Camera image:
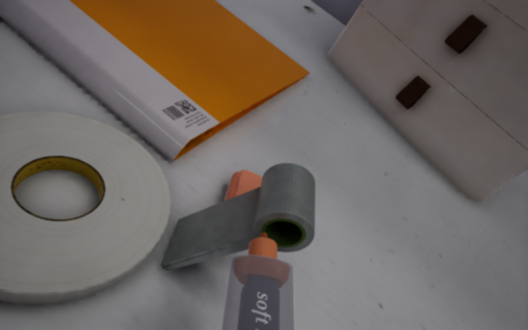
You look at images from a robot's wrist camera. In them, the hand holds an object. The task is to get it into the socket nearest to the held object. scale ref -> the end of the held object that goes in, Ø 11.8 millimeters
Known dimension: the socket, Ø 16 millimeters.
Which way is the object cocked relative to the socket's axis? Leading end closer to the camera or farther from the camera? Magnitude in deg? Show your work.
If it were straight, the object would be seen about 51° from end-on
It's seen about 52° from end-on
Its tail end leans 52 - 51 = 1° farther from the camera, so its leading end points closer to the camera
So: Closer, 1°
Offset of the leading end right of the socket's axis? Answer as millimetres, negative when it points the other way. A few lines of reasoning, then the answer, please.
Leading end at (264, 233), socket at (283, 233)
Gap along the axis ≈ 0.7 mm
Pushed straight in, it lands at (264, 231)
Its miss has a component of 19.3 px left
Scale that way ≈ 2.33 px/mm
Offset = 19.3 / 2.33 = 8.3 mm
So: -8.3
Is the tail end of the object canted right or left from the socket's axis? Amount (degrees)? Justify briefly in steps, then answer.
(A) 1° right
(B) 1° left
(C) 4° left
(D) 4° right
Leading end at (264, 233)
30 mm back along its center line: (260, 298)
If it were straight, that would be at (254, 297)
The difference has a component of 6.1 px right
At about 2.73 px/mm, that's 6.1 / 2.73 = 2.2 mm
Its tail end leans asin(2.2 / 30) = 4° that way, so its leading end points left
So: D
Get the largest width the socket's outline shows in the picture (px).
38 px
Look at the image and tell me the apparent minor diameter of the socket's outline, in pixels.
24 px
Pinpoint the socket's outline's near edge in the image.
(285, 221)
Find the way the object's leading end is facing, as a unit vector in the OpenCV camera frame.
[0.04, -0.65, 0.76]
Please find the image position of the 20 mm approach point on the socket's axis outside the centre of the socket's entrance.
(279, 274)
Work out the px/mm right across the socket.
2.3
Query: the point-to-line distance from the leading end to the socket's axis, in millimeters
8.3 mm
